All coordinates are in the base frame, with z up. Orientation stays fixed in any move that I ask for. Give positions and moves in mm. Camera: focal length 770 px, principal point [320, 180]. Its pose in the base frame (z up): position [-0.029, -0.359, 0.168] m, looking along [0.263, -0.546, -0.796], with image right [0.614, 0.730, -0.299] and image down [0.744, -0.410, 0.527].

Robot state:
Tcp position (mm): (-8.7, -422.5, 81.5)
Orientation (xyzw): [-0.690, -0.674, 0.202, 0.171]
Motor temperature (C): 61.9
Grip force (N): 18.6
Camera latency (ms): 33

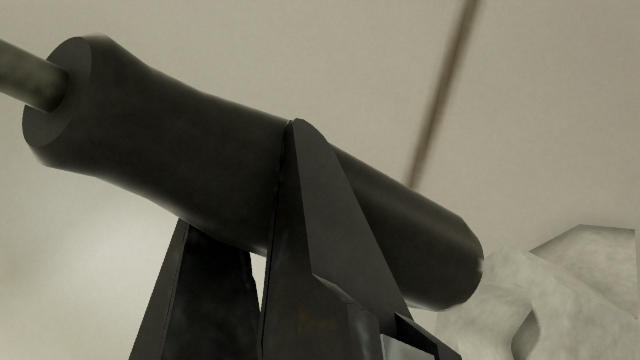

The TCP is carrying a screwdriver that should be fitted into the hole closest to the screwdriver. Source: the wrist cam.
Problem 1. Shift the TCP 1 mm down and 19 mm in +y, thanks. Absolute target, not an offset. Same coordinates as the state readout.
(-8.7, -403.5, 80.5)

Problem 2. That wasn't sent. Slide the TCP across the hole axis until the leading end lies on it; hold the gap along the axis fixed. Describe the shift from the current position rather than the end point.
(2.4, -7.4, 3.0)
